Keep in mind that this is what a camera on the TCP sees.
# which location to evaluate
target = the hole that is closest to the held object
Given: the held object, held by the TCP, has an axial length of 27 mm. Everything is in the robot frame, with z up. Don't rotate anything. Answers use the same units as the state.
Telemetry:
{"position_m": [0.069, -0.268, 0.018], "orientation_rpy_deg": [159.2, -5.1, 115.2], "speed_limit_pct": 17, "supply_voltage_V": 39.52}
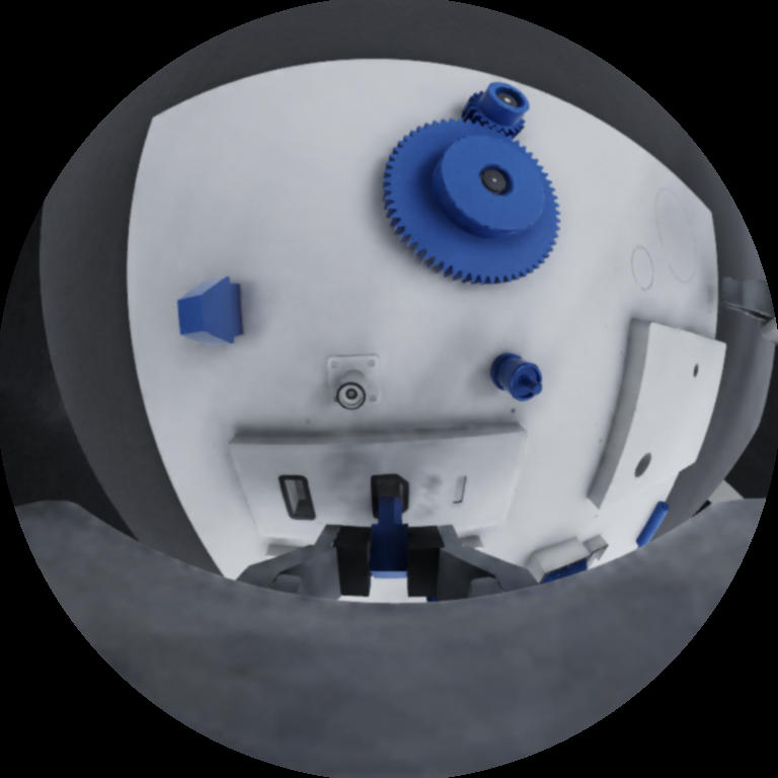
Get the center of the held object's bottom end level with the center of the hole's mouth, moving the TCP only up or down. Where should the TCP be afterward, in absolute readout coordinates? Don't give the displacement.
[0.069, -0.268, 0.014]
